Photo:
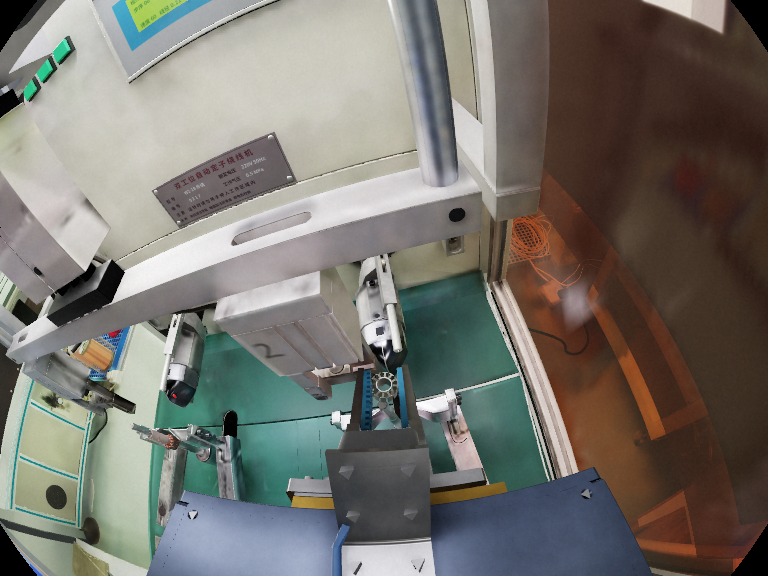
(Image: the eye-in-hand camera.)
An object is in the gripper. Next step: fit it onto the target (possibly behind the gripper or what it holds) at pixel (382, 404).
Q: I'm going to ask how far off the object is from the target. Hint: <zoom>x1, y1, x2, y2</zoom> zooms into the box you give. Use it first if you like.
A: <zoom>330, 350, 430, 450</zoom>
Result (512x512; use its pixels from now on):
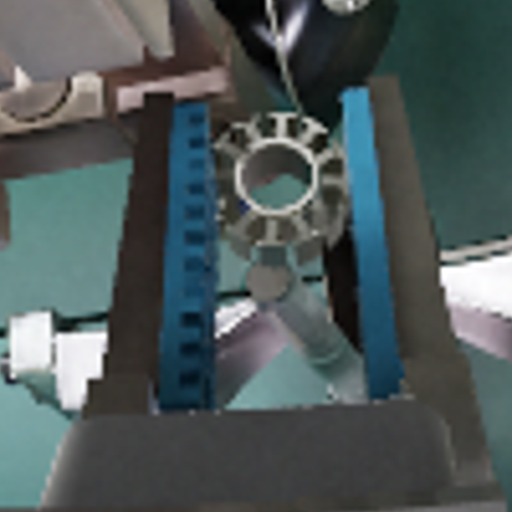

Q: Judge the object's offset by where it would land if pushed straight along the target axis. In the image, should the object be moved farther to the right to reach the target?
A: No

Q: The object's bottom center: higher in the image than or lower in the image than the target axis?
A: Higher

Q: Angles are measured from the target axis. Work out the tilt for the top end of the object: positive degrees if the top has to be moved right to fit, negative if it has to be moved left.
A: -10°

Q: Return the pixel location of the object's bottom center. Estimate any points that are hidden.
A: (279, 205)

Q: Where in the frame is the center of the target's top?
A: (267, 279)

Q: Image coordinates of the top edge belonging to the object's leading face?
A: (279, 142)

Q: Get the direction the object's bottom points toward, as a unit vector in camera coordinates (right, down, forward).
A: [0.04, 0.61, 0.79]

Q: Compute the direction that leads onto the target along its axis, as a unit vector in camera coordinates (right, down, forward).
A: [0.21, 0.59, 0.78]

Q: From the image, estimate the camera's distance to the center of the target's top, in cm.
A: 21.9 cm

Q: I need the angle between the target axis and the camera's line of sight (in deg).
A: 20°

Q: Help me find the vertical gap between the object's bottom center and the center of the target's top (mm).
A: 15.8 mm

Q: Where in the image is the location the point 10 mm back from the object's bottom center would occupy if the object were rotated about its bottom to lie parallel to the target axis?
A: (262, 180)

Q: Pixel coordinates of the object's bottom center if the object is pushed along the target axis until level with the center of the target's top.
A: (304, 241)
